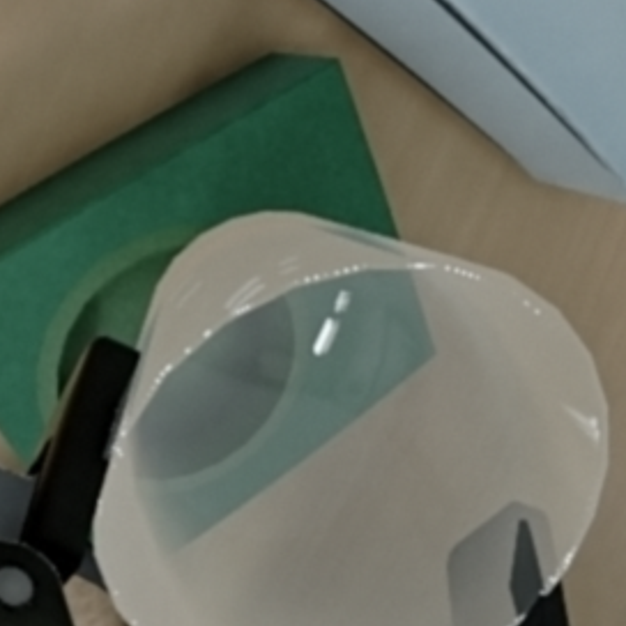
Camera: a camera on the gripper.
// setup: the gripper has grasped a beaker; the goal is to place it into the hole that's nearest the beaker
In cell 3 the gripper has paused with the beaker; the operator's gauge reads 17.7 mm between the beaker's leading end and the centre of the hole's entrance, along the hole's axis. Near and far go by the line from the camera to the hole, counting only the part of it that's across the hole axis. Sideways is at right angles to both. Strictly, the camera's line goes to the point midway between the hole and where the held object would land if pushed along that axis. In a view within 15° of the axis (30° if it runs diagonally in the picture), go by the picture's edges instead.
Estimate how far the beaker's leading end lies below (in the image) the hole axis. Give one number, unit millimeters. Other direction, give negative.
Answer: -20.4

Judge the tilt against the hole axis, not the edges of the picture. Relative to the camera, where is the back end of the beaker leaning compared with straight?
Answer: Toward the camera

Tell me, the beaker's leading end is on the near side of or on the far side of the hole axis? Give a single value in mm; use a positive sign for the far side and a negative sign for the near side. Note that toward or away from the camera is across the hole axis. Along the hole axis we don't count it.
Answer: 0.8
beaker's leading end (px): (273, 337)
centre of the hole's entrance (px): (183, 369)
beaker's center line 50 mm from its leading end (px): (323, 427)
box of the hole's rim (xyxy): [57, 244, 295, 480]
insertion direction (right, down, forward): [-0.51, -0.19, 0.84]
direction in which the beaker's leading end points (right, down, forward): [-0.17, -0.10, 0.98]
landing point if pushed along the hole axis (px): (238, 311)
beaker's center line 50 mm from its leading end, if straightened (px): (413, 434)
